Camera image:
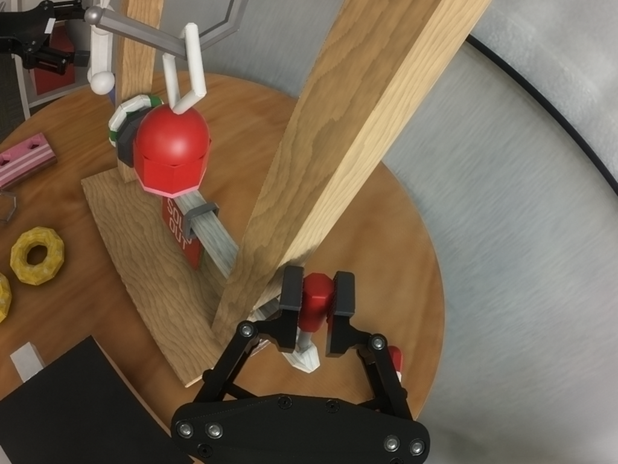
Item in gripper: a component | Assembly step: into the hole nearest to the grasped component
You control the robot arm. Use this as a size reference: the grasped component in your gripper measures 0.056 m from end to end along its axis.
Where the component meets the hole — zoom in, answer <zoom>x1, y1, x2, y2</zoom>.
<zoom>260, 280, 360, 380</zoom>
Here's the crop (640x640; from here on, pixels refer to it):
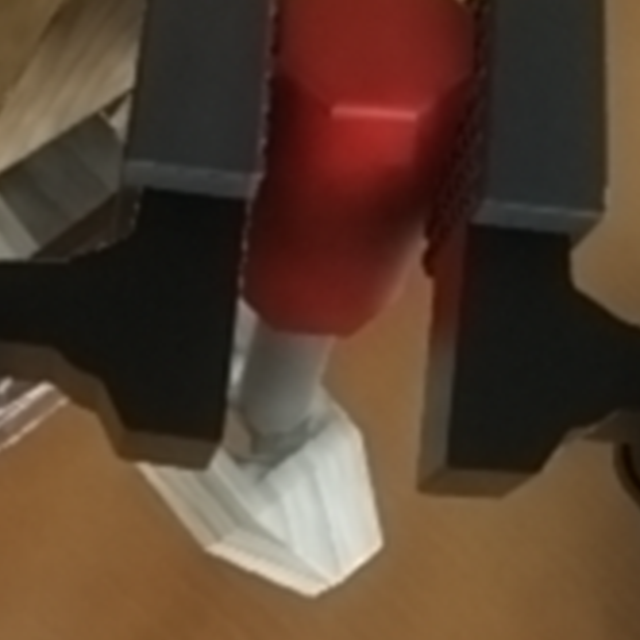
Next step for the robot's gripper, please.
Swing the component's back end 13° right and 9° down in the image, pivoting on its leading end. Shift the component 1.1 mm up in the image. Then guide it straight in.
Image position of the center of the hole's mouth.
(257, 411)
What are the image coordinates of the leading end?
(267, 420)
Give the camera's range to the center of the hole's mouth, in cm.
17.4 cm
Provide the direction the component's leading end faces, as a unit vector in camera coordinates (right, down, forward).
[-0.14, 0.72, 0.68]
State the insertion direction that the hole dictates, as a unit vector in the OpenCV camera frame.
[-0.37, 0.57, 0.74]
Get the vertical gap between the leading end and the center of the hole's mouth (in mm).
1.3 mm
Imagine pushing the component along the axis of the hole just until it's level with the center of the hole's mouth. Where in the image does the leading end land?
(262, 424)
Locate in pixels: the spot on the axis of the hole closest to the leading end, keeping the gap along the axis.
(262, 407)
